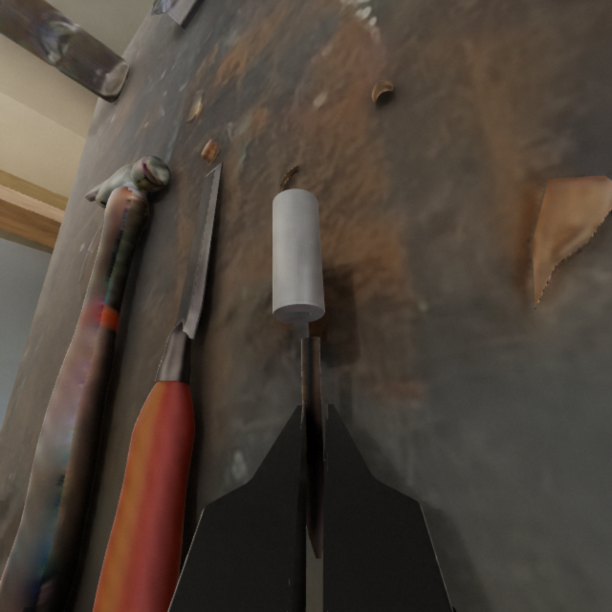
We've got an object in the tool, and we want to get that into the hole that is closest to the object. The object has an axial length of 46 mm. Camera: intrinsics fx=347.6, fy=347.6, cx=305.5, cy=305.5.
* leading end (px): (310, 337)
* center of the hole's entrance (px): (298, 314)
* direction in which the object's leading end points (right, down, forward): [-0.03, -0.93, 0.37]
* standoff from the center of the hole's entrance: 4.3 mm
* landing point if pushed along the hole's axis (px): (309, 321)
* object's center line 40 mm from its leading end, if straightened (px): (318, 524)
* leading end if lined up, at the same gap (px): (299, 331)
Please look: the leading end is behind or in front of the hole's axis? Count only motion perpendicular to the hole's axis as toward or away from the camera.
behind
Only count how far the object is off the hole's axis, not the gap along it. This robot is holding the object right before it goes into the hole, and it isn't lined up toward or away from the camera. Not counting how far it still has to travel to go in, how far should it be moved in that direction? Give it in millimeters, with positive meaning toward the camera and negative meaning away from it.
+5.5 mm
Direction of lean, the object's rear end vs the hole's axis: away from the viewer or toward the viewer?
away
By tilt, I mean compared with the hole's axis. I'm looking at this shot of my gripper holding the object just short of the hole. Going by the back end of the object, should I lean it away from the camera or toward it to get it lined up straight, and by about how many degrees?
Toward the camera, 2°
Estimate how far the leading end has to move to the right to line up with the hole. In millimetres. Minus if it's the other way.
-2.6
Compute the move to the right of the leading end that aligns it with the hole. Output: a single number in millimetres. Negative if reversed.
-2.6
